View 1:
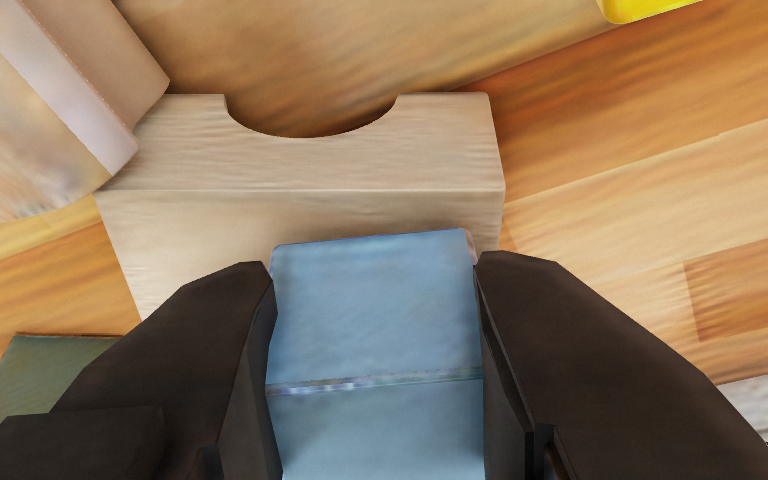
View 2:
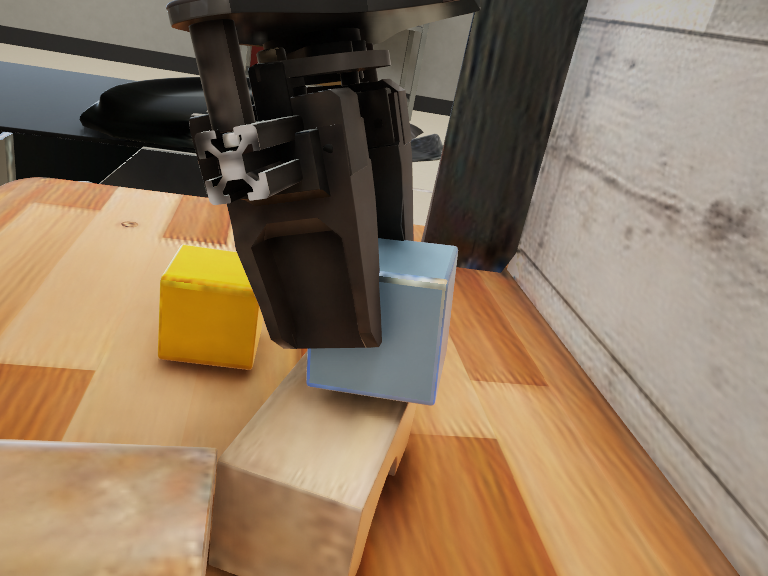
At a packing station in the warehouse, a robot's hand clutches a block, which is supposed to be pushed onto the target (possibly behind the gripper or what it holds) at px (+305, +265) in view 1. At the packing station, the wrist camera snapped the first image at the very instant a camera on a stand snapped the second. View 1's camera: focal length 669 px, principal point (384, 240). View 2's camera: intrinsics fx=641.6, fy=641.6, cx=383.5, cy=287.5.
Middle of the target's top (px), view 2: (340, 400)
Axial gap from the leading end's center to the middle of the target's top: 3.9 mm

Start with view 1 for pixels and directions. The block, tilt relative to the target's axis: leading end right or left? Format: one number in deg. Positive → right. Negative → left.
-2

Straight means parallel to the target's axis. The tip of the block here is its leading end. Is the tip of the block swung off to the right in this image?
No.

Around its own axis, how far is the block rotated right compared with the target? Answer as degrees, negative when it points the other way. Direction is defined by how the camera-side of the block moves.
-4
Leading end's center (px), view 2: (380, 369)
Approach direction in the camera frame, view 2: [-0.18, 0.90, 0.41]

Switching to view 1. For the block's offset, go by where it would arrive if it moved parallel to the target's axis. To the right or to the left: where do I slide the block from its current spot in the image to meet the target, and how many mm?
To the left, 12.4 mm
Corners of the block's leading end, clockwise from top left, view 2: (337, 337), (446, 353), (434, 409), (304, 389)
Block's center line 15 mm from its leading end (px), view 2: (385, 312)
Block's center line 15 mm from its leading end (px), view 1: (382, 377)
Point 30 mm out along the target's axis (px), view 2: (361, 284)
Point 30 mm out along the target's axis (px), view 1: (280, 430)
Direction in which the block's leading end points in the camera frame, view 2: [-0.07, 0.94, 0.34]

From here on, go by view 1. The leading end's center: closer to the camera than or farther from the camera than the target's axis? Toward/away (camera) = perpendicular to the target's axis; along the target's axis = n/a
Farther

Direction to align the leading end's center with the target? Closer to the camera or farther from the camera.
Closer
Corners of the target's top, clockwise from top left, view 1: (86, 190), (508, 189), (490, 327), (140, 326)
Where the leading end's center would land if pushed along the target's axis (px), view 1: (380, 290)
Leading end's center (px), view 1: (379, 308)

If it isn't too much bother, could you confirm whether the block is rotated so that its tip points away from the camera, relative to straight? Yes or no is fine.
Yes
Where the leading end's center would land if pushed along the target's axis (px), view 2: (378, 383)
